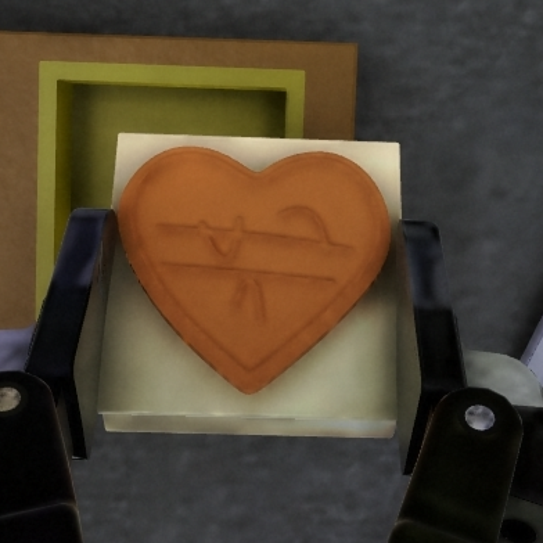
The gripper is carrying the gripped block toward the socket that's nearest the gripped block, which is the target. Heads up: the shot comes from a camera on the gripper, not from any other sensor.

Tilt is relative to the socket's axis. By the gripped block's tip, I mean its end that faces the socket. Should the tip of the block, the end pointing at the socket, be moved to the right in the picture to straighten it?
Yes
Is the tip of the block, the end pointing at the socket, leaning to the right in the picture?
No
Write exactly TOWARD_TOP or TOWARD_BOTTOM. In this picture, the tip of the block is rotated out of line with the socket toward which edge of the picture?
TOWARD_BOTTOM
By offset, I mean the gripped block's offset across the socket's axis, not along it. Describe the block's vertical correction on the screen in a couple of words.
Move it up
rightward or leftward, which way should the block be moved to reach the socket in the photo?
leftward
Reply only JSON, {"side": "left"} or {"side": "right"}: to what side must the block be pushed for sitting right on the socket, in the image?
{"side": "left"}
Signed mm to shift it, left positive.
23 mm
